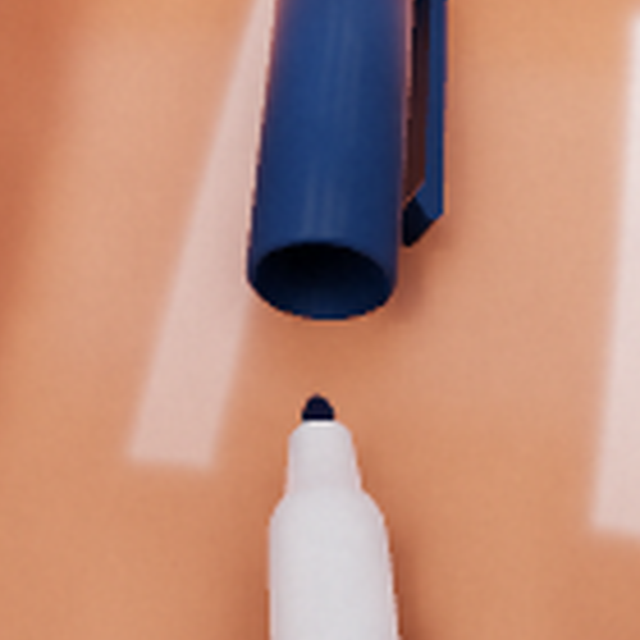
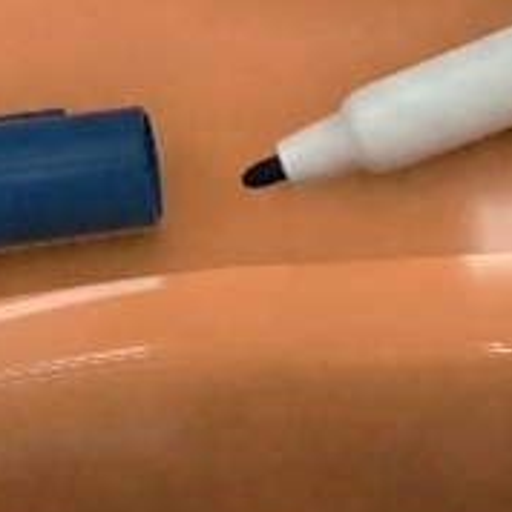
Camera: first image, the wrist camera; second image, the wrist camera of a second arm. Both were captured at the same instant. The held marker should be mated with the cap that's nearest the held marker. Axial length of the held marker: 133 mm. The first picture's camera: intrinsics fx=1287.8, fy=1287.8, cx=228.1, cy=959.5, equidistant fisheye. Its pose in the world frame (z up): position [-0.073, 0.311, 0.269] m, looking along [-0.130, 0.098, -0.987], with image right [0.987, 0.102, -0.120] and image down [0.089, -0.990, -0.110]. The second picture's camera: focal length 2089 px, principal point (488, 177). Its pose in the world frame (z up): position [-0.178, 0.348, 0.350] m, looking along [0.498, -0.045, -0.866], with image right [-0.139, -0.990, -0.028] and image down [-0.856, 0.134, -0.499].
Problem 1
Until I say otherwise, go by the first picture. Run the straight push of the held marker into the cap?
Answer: Not yet. Tilt the held marker's rear end 6.7° left and 14.4° away from the camera, pivoting on its leading end. Shift the held marker 4.7 mm toward the camera. Then slide it straight in.
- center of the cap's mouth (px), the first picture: (320, 282)
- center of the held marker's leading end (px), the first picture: (316, 397)
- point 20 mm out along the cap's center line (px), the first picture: (298, 523)
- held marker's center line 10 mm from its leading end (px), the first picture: (324, 499)
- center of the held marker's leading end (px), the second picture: (241, 182)
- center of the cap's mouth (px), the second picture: (152, 166)
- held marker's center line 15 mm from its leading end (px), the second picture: (394, 122)
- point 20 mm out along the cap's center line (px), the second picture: (377, 137)
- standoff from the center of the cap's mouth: 7.3 mm
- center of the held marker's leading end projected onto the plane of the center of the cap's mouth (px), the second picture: (161, 193)
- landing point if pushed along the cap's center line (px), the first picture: (324, 317)

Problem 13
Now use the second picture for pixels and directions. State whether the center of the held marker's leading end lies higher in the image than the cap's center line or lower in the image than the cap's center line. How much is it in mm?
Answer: lower, 2.5 mm

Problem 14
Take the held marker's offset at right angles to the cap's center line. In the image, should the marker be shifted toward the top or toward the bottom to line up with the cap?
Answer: Toward the top
